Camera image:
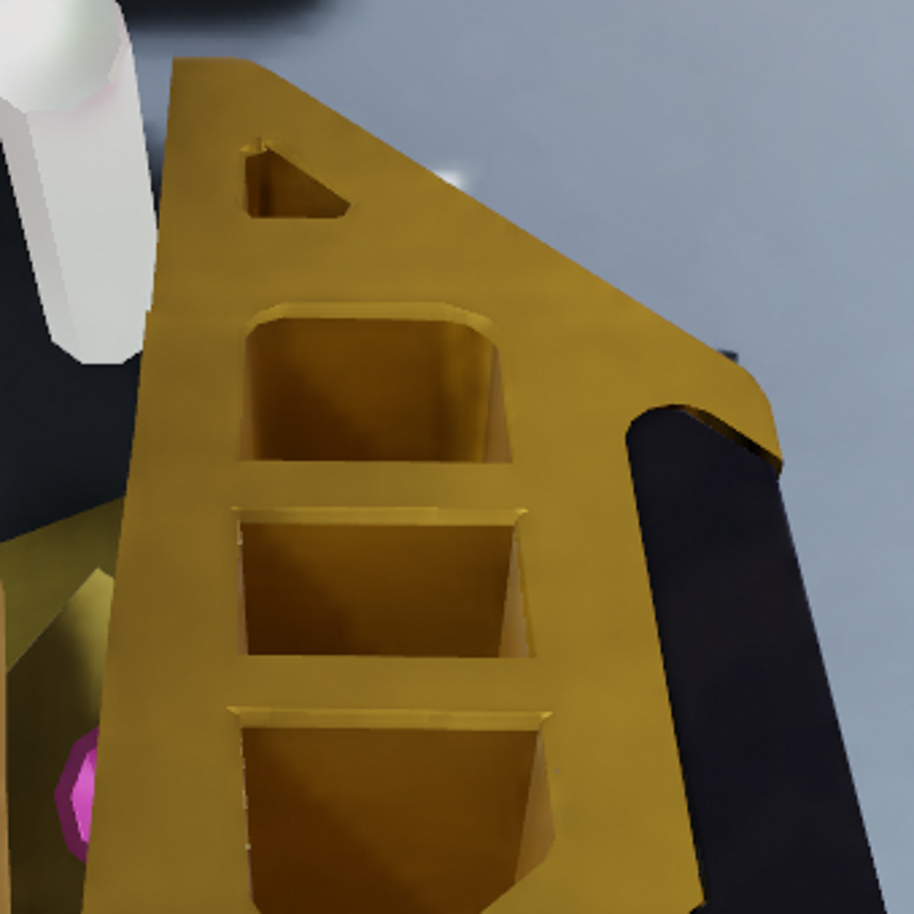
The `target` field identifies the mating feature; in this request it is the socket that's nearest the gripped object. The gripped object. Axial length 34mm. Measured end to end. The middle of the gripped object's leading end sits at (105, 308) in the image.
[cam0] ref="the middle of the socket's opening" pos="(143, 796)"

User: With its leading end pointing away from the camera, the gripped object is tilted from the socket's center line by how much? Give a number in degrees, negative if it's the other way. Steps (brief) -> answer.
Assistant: If it were straight, the gripped object would be seen about 28° from end-on
It's seen about 21° from end-on
Its back end leans 28 - 21 = 7° toward the camera, so its leading end points away from the camera
So: +7

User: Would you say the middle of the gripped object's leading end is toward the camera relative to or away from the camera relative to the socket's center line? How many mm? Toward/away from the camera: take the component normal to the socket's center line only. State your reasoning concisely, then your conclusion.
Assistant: Leading end at (105, 308), socket at (143, 796)
Gap along the axis ≈ 30.5 mm
Pushed straight in, it lands at (144, 523)
Its miss has a component of 267.3 px away from the camera
Scale that way ≈ 15.0 px/mm
Offset = 267.3 / 15.0 = 17.8 mm
So: Away, 17.8 mm

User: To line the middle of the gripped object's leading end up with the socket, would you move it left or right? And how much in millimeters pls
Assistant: Left, 3.5 mm
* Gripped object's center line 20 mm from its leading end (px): (77, 165)
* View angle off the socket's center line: 18 deg
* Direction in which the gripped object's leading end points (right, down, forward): [0.08, 0.37, 0.93]
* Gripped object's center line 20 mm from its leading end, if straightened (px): (71, 124)
